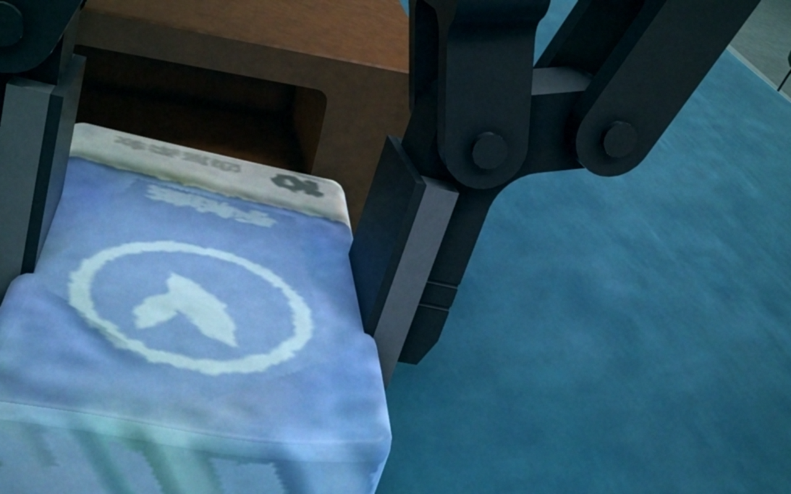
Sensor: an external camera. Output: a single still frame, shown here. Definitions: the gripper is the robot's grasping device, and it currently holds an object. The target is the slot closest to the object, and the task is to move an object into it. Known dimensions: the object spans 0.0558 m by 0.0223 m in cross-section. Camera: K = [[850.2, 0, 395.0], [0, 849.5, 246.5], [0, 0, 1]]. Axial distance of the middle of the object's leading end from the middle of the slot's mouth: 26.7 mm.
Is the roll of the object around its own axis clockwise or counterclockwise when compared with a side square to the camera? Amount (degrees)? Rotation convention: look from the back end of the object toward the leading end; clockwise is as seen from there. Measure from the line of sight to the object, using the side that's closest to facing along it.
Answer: 8 deg clockwise
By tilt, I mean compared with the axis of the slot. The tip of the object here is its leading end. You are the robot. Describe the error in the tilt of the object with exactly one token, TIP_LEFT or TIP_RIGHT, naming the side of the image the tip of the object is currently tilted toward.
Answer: TIP_RIGHT
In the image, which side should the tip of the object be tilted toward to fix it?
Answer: Left
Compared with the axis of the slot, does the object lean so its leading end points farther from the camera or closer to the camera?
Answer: farther
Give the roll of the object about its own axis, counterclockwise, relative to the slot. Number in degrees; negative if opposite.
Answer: -1
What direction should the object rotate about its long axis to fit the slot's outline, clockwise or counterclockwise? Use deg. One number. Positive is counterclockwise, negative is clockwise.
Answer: 1
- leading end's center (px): [206, 196]
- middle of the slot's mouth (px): [195, 119]
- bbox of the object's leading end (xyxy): [65, 120, 340, 262]
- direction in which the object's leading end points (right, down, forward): [-0.14, -0.54, 0.83]
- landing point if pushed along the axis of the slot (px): [195, 120]
